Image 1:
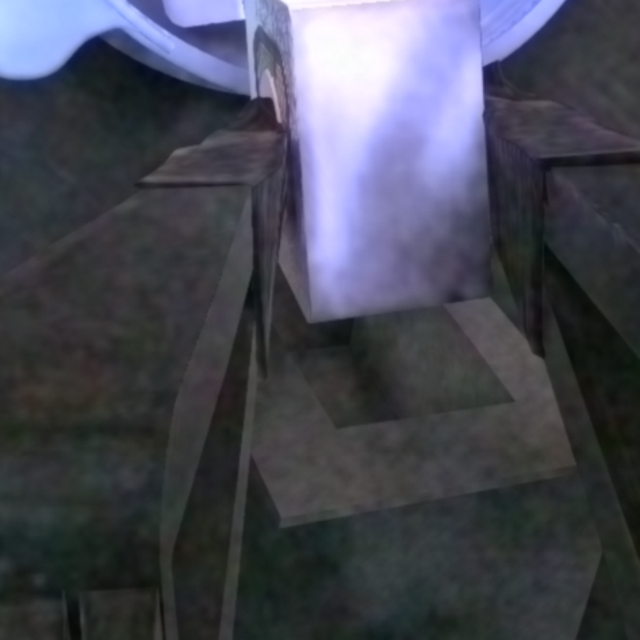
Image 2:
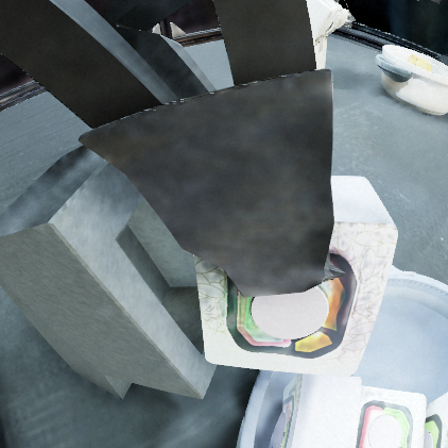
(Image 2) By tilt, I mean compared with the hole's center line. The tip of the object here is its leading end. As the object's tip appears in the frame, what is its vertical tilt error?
Tip tilted up

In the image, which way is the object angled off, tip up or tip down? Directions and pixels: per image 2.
Tip up

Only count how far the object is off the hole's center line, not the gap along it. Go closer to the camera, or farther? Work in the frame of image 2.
Closer.

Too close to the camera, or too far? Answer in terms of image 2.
Too far.

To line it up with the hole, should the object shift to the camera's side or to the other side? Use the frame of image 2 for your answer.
the camera's side

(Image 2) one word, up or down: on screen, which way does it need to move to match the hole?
up

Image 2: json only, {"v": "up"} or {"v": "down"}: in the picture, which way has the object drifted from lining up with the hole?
{"v": "down"}

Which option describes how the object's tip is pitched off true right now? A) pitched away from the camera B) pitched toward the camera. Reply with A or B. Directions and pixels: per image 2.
B
